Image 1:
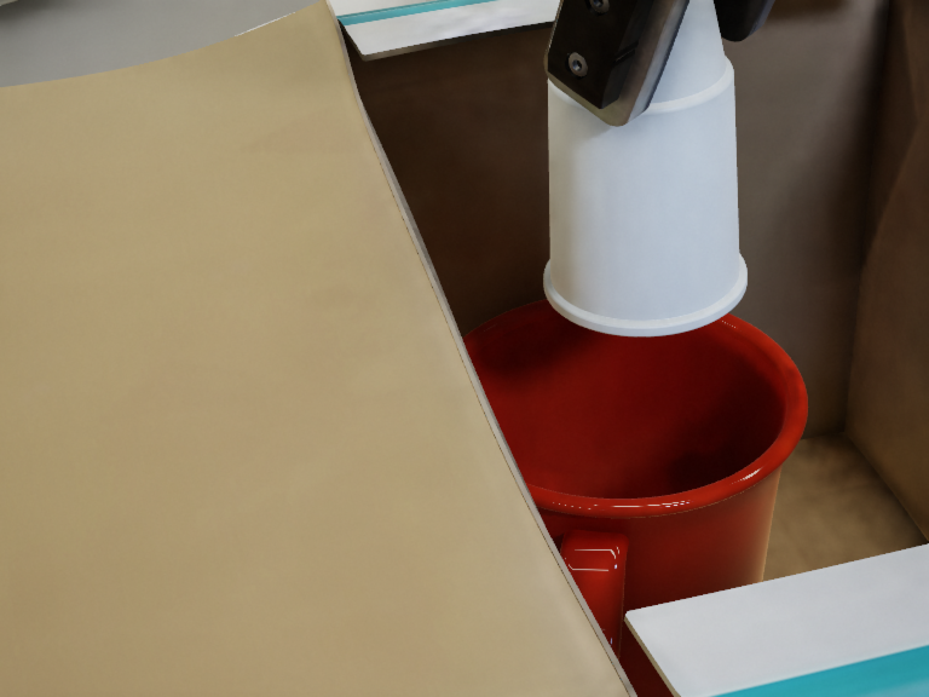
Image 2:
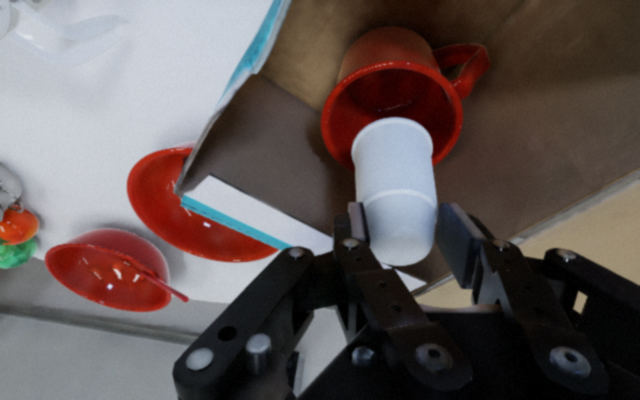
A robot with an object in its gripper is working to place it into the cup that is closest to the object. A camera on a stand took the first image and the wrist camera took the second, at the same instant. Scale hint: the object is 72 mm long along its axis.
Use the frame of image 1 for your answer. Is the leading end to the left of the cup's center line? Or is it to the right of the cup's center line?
Right
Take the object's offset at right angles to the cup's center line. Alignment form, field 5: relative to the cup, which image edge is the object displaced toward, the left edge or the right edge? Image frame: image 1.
Right edge
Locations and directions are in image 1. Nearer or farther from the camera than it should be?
nearer
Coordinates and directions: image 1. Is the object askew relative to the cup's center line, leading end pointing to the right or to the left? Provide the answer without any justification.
Right
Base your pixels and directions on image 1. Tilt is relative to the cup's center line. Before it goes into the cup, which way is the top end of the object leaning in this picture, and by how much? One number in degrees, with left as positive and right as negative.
2°
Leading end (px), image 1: (644, 285)
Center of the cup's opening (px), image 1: (615, 387)
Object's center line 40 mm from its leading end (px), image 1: (641, 124)
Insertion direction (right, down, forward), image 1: [0.05, 0.83, 0.55]
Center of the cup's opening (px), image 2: (389, 129)
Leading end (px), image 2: (391, 149)
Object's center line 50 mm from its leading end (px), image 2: (396, 214)
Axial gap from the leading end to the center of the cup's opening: 31 mm
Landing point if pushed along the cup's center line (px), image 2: (389, 119)
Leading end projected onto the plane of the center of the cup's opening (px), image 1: (642, 396)
